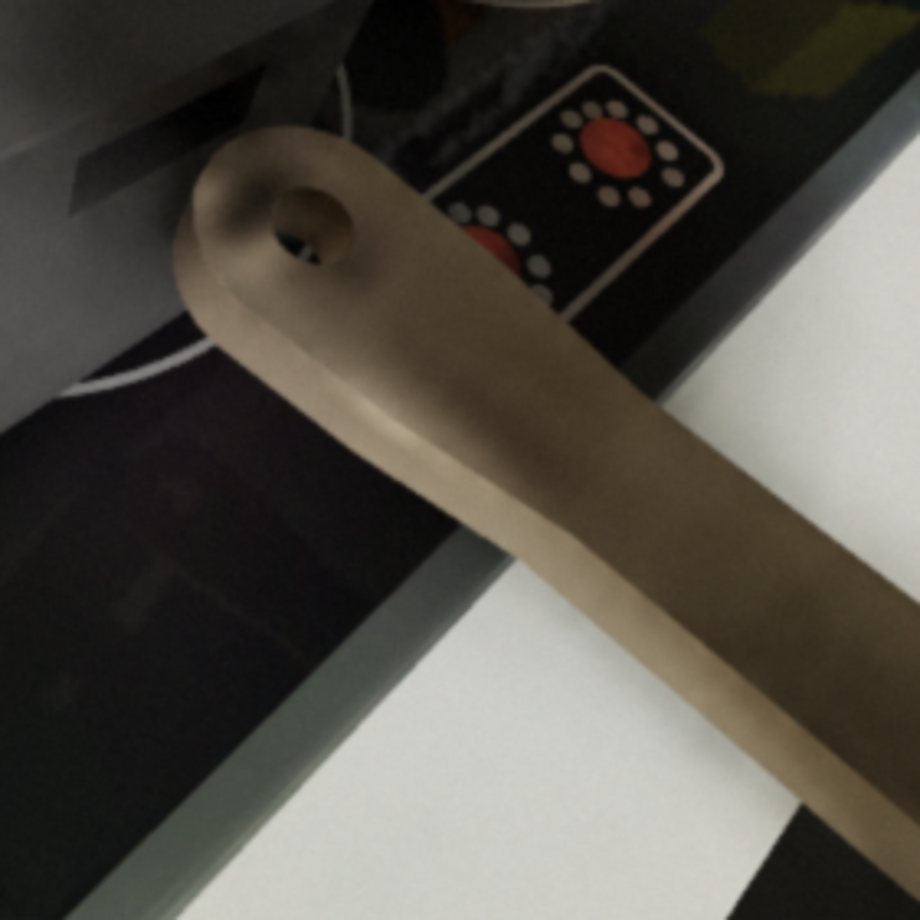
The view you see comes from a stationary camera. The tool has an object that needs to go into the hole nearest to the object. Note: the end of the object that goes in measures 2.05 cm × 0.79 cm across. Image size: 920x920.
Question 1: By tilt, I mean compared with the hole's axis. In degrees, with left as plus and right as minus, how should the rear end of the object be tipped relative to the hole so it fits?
+8°
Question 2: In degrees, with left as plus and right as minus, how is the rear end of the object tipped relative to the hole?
-8°
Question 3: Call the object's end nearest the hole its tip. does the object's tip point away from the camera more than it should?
no
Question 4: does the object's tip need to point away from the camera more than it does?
yes
